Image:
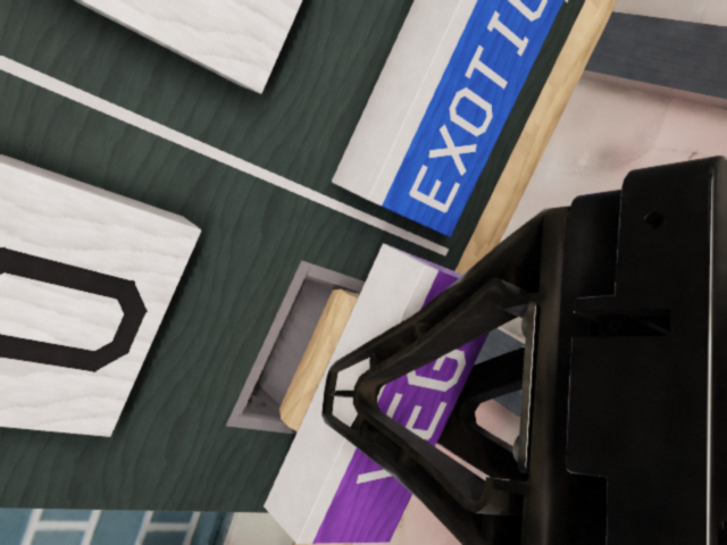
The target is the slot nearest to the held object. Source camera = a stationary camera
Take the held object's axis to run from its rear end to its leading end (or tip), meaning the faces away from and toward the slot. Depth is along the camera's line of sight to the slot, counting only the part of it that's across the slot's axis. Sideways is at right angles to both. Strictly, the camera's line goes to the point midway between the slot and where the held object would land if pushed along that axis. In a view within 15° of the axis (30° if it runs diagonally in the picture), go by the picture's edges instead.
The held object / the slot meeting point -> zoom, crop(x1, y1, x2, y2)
crop(200, 230, 430, 460)
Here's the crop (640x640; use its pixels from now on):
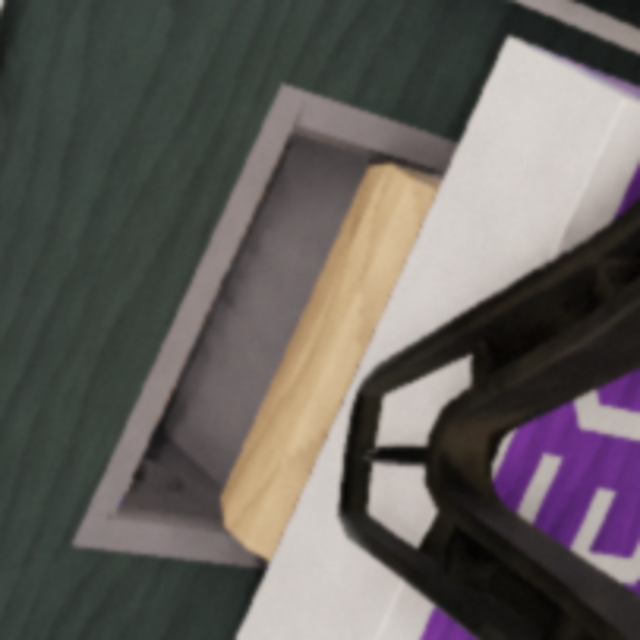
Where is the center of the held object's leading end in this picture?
[347, 344]
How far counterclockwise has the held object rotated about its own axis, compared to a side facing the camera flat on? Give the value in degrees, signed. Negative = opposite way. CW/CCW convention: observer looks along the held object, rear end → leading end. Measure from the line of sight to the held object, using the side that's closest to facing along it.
18
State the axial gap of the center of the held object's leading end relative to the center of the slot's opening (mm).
2.2 mm
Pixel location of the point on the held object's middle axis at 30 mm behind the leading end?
[531, 484]
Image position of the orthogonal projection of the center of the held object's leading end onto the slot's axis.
[293, 350]
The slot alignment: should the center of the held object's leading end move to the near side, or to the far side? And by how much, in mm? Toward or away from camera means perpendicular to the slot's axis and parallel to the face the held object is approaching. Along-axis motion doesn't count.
Near side, 5.7 mm
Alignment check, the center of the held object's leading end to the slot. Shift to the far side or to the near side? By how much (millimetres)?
Near side, 5.7 mm
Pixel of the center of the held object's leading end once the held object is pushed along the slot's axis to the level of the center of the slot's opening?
[335, 335]
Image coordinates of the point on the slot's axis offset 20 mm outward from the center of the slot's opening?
[396, 434]
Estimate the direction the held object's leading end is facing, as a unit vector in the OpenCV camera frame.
[-0.60, -0.35, 0.72]
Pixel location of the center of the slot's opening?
[281, 340]
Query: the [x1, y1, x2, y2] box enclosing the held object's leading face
[213, 158, 477, 519]
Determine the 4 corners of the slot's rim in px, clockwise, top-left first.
[294, 130], [437, 175], [269, 533], [118, 513]
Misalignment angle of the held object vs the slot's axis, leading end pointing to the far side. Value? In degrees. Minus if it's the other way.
1
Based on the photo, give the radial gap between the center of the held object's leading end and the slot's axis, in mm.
6.9 mm
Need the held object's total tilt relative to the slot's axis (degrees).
1°
